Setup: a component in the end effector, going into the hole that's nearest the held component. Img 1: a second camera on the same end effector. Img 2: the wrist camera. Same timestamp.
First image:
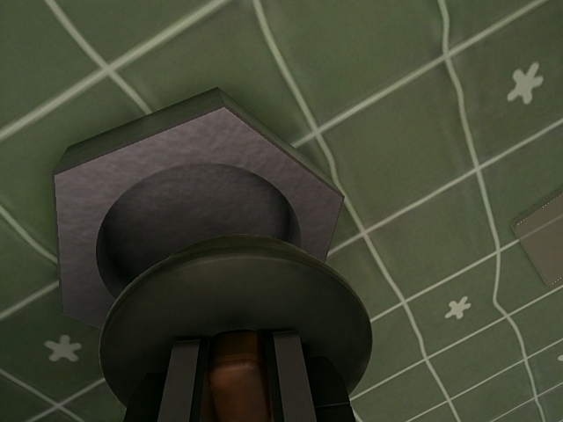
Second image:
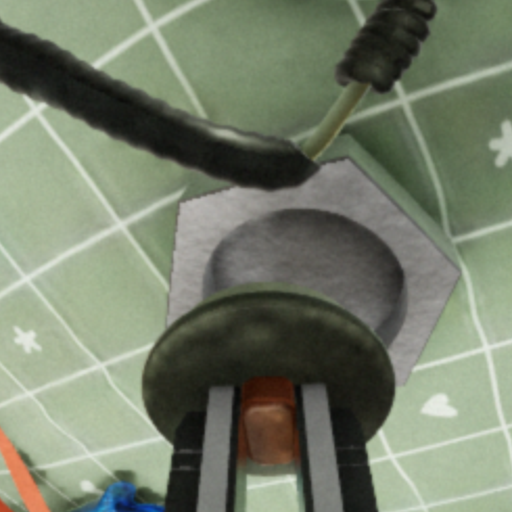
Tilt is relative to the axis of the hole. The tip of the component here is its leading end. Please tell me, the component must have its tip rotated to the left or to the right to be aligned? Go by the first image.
To the left.

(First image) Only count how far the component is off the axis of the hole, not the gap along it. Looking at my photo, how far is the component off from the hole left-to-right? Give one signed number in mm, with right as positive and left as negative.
+7 mm

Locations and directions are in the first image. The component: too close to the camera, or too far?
Too far
